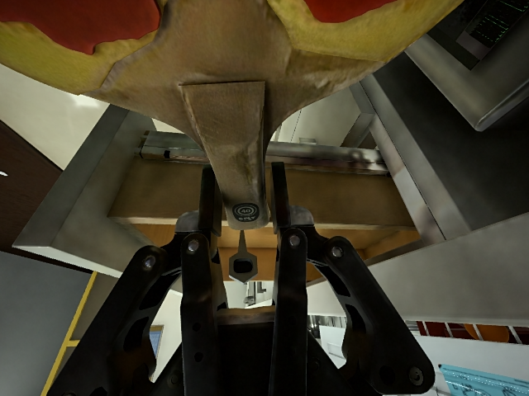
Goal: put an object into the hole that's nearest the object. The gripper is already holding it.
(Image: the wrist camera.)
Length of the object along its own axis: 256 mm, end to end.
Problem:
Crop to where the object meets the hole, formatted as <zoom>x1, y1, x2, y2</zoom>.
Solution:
<zoom>120, 40, 430, 350</zoom>
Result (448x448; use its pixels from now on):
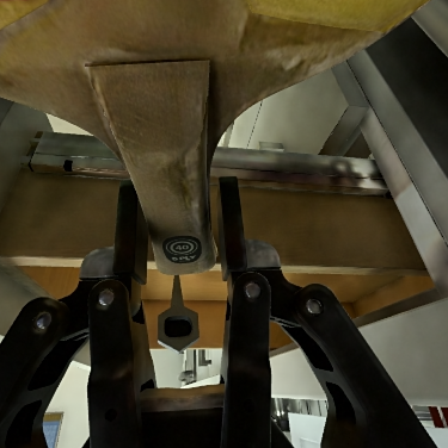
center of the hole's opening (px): (178, 326)
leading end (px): (186, 254)

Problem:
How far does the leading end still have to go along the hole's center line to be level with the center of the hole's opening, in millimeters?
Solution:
Hard to tell when looking along the axis: probably 204 to 240 mm. A side view would settle it.
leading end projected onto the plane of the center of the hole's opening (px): (180, 329)
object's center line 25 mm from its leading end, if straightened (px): (188, 231)

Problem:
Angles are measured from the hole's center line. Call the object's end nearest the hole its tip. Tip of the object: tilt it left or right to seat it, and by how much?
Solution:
Left by 6°

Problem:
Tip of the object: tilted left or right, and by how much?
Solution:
Right by 6°

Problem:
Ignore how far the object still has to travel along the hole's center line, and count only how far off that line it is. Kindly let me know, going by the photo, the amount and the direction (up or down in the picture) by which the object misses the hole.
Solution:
Down, 4.3 mm

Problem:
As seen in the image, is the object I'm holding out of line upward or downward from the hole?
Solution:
downward
